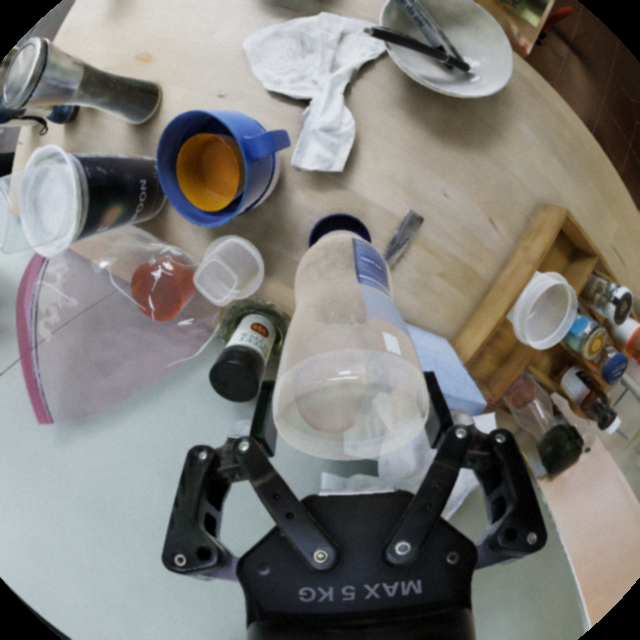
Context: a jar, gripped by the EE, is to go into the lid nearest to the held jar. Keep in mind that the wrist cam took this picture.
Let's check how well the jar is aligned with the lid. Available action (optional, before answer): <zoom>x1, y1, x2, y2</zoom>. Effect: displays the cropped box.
<zoom>210, 110, 540, 440</zoom>
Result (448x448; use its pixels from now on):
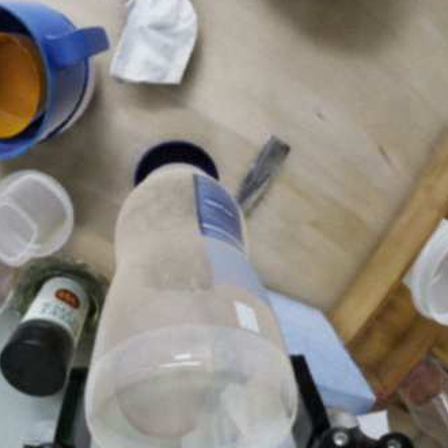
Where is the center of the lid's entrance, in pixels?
(176, 182)
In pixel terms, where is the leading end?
(178, 200)
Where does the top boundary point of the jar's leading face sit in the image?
(179, 162)
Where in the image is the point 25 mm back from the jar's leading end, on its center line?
(179, 215)
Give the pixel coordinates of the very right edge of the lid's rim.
(216, 184)
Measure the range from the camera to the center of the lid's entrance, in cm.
30.1 cm
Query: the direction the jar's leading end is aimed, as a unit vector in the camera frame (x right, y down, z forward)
[0.03, -0.61, 0.79]
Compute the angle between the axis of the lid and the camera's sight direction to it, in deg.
11
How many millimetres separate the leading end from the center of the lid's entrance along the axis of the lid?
Can't tell exactly from nearly end-on: about 0 to 31 mm. A side view would help.
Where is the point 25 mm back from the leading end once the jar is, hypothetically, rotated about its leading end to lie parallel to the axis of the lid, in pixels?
(179, 208)
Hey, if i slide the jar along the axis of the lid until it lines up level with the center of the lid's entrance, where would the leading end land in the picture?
(177, 198)
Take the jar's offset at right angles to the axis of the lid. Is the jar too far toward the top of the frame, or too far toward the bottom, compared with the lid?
Too far toward the bottom
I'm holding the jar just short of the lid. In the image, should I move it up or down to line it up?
up
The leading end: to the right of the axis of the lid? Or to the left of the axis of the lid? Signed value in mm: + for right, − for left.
1
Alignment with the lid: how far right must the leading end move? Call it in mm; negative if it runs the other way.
-1
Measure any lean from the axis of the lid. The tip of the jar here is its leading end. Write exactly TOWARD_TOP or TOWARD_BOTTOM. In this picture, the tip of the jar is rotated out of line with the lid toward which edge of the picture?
TOWARD_TOP
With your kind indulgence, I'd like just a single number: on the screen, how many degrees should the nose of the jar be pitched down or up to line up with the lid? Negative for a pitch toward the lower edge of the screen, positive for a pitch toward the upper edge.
-12°
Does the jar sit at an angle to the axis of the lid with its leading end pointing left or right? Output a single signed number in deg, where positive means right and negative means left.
-1
